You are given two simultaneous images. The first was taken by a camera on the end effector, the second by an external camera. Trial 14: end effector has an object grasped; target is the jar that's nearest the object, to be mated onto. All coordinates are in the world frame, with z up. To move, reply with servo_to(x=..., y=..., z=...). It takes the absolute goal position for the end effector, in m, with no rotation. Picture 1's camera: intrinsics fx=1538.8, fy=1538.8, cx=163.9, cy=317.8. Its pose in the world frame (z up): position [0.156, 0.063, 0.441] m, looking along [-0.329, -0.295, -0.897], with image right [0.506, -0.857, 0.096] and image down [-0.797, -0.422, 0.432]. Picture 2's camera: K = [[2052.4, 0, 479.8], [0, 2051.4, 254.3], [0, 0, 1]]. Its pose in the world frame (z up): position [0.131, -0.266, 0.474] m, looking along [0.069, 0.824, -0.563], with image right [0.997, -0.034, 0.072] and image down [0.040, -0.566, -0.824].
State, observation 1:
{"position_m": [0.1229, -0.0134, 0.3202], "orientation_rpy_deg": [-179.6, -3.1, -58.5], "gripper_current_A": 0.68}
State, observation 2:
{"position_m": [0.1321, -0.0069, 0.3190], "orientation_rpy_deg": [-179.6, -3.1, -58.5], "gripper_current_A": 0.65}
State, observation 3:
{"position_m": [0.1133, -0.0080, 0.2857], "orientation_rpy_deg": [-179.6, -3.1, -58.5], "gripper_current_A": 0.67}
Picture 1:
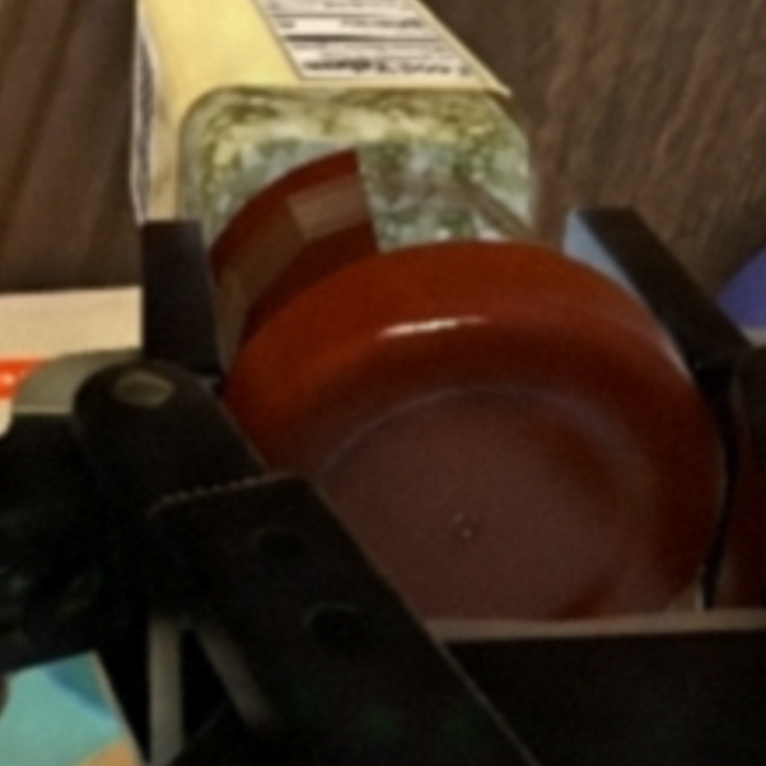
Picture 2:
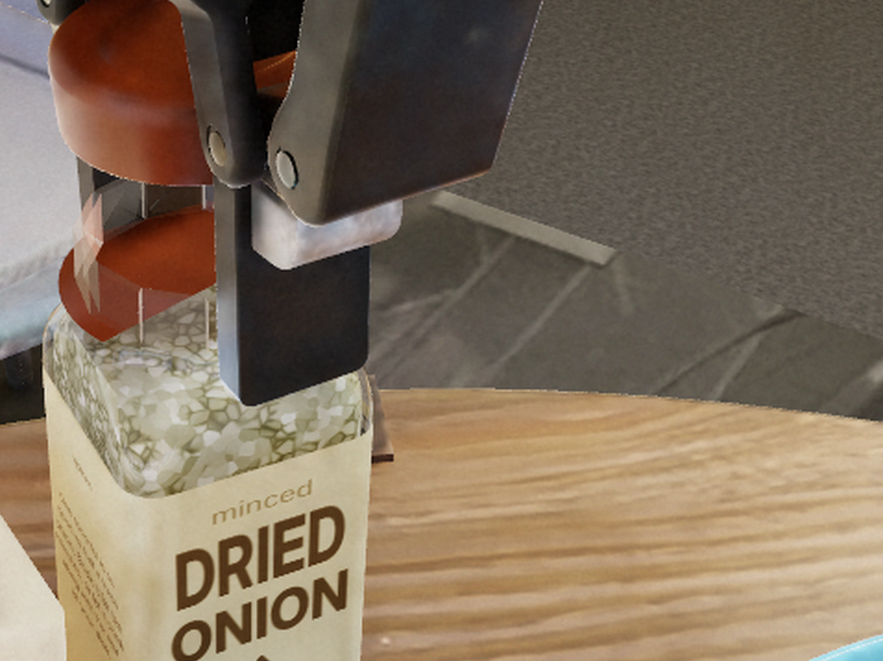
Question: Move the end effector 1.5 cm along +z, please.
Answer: servo_to(x=0.1133, y=-0.0080, z=0.3007)
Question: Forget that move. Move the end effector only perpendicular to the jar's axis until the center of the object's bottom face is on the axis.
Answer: servo_to(x=0.1121, y=-0.0098, z=0.2857)
